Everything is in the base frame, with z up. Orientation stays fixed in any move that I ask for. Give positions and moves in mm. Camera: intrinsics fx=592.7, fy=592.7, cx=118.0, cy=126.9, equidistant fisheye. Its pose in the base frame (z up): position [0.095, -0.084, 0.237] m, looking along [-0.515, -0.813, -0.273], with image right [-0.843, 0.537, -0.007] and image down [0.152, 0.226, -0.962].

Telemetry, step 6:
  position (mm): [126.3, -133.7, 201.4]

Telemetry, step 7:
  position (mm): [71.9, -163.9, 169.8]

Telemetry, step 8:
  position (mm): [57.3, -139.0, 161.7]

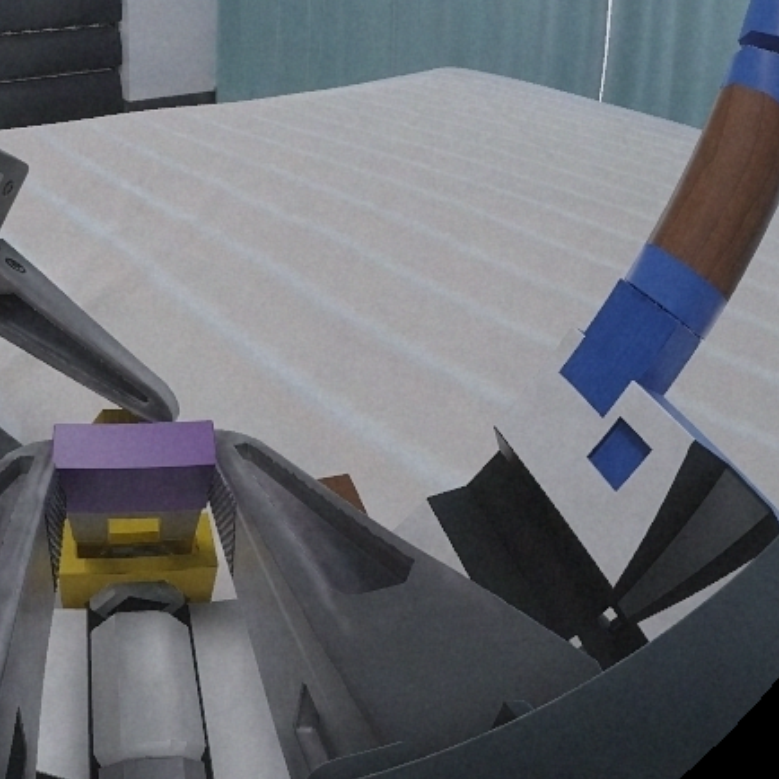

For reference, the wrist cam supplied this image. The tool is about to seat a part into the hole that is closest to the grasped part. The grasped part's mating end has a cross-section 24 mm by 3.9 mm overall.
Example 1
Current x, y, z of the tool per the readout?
[57.3, -139.0, 161.7]
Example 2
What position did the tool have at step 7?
[71.9, -163.9, 169.8]
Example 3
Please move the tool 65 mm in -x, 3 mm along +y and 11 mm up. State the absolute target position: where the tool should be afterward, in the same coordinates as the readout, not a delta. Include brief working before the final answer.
Now at [57.3, -139.0, 161.7]
Move by [-65.0, 3.0, 11.0]
x: 57.3 - 65.0 = -7.7
y: -139.0 + 3.0 = -136.0
z: 161.7 + 11.0 = 172.7
So: [-7.7, -136.0, 172.7]
